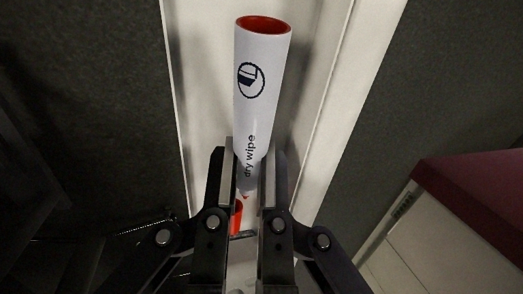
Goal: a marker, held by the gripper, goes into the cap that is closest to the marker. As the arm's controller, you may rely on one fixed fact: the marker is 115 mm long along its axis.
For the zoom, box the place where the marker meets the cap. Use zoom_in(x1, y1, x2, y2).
zoom_in(200, 150, 300, 250)
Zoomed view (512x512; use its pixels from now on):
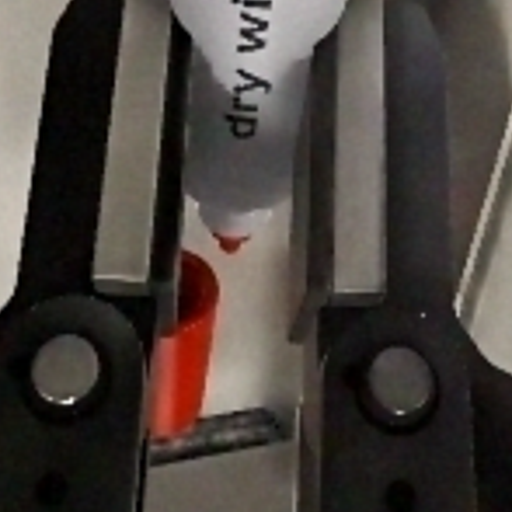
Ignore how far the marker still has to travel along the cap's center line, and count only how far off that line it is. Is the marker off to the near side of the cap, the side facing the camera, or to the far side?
far
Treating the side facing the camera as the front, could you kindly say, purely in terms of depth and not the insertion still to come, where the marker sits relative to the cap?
Behind it
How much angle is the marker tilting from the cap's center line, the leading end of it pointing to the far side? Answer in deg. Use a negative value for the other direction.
12.3
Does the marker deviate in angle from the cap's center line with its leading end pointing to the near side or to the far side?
Far side
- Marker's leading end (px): (229,251)
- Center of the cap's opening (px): (164,287)
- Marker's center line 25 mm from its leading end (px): (239,154)
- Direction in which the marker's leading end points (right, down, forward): [-0.11, 0.67, 0.73]
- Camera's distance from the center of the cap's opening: 15.9 cm
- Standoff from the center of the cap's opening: 7.1 mm
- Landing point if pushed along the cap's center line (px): (226,283)
